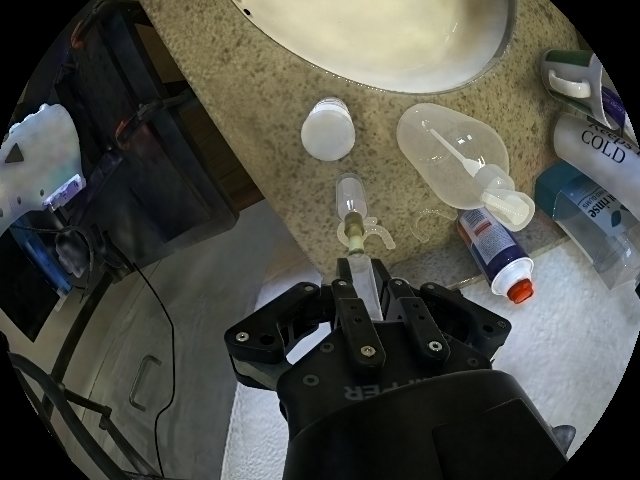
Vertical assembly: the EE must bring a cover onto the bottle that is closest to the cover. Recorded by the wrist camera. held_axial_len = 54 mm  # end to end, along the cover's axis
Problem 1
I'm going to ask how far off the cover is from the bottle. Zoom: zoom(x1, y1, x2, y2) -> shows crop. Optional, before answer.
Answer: zoom(300, 220, 400, 320)
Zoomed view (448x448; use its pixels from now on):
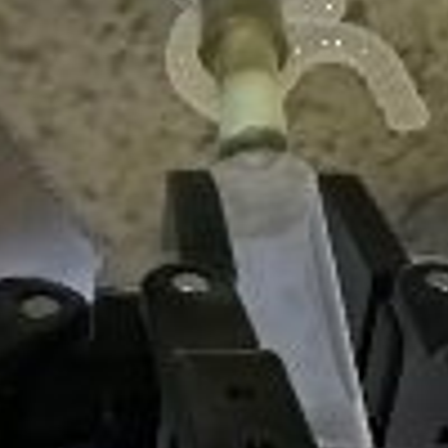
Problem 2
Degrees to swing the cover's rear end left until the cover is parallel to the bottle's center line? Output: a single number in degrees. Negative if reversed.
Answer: 3.6
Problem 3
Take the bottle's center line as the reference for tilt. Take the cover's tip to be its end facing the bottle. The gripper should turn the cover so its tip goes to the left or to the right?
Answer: So the tip goes to the right.
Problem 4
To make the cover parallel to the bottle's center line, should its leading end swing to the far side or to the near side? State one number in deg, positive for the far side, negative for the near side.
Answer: -0.9
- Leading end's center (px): (256, 196)
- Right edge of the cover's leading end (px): (318, 188)
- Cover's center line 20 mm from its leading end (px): (271, 286)
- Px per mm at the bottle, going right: 5.6
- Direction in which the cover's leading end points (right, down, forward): [0.00, -0.61, 0.79]
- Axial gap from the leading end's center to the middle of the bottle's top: 13 mm
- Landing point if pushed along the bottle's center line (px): (251, 143)
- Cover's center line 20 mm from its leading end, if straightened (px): (263, 288)
